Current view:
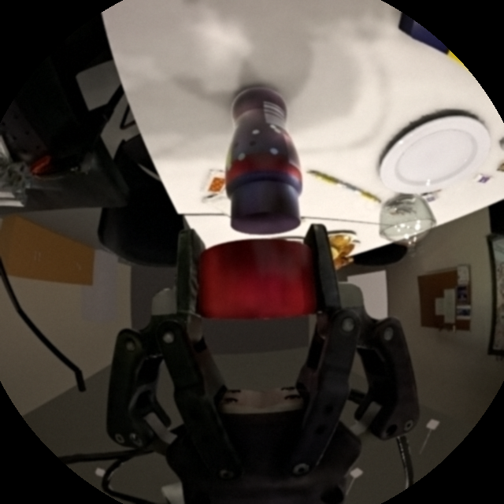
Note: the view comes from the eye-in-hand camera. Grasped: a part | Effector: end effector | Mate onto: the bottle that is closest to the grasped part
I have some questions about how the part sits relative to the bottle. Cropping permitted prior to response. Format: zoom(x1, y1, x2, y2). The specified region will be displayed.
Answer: zoom(120, 120, 350, 350)
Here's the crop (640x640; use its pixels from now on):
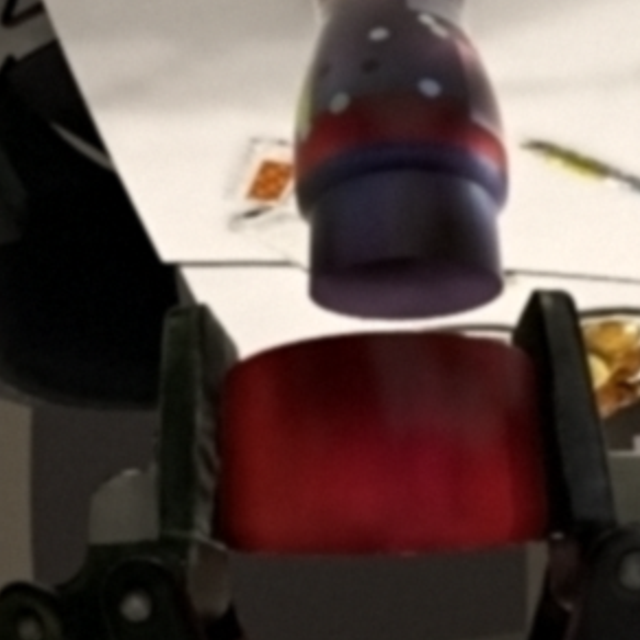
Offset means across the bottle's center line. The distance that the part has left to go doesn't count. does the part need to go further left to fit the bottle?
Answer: no
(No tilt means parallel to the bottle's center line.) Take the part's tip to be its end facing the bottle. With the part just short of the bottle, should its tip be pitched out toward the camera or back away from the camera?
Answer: Out toward the camera
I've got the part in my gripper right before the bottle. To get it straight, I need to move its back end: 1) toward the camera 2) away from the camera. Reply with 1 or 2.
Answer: 2
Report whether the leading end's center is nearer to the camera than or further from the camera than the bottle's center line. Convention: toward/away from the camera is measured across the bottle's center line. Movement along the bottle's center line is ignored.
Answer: Nearer
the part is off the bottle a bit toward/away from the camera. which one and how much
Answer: toward, 20.2 mm
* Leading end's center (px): (377, 384)
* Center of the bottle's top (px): (406, 295)
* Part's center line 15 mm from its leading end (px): (380, 473)
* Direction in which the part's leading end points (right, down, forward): [-0.03, -0.96, 0.29]
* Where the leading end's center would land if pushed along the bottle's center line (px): (373, 261)
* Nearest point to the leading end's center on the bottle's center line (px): (411, 398)
